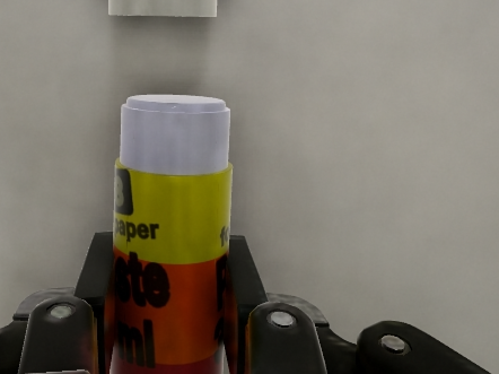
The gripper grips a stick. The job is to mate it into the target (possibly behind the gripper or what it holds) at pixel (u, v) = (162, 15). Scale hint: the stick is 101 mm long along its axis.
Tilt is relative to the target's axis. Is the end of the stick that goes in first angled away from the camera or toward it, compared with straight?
away
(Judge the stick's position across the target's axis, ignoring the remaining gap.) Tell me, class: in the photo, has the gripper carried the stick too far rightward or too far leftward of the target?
It has carried it too far rightward.
